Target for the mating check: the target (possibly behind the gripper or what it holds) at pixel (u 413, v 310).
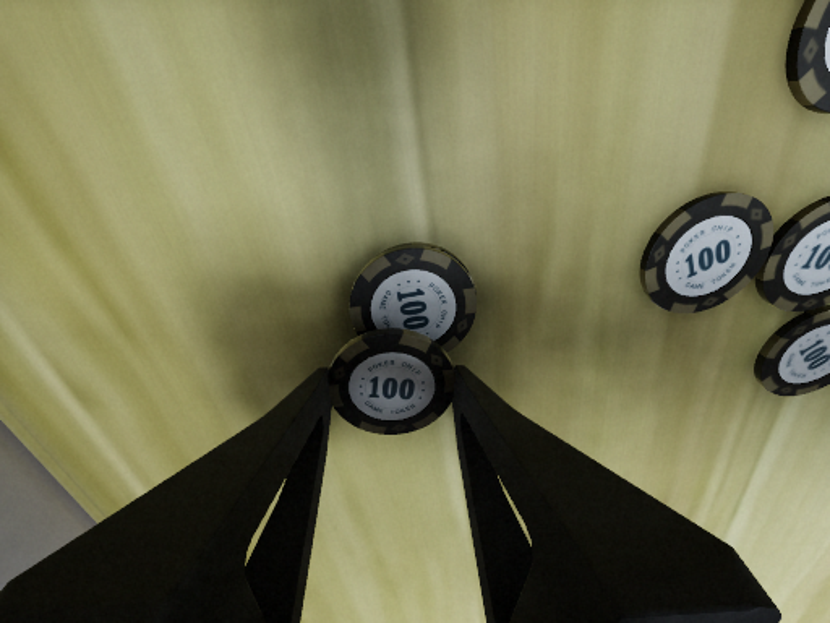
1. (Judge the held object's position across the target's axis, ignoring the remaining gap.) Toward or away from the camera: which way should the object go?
Toward the camera
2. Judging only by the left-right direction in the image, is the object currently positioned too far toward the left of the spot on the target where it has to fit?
Yes
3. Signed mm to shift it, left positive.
-8.2 mm
